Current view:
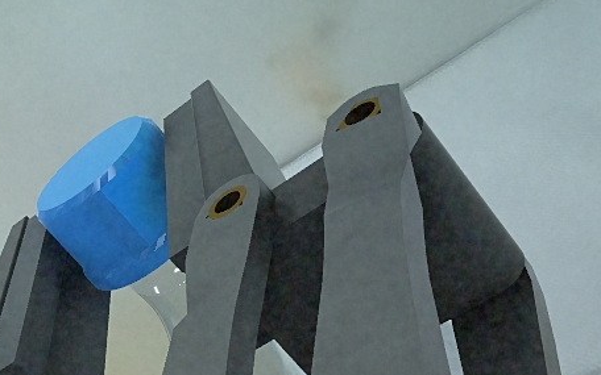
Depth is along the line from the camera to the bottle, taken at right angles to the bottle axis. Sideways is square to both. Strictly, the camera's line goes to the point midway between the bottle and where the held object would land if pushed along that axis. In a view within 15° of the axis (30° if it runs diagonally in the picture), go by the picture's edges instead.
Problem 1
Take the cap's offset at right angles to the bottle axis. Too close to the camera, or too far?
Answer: Too close.

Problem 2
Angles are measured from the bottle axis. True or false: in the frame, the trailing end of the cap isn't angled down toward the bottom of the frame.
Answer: True

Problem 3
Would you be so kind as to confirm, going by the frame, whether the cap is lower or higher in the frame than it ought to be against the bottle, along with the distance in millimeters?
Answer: Lower, 1.4 mm

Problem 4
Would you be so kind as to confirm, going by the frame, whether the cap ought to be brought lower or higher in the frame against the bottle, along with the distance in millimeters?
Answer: Higher, 1.4 mm

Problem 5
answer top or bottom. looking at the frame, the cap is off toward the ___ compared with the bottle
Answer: bottom

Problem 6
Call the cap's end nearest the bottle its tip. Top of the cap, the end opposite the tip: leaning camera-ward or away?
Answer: Away

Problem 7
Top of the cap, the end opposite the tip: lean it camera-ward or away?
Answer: Camera-ward

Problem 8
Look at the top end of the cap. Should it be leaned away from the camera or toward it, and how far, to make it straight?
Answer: Toward the camera, 8 degrees
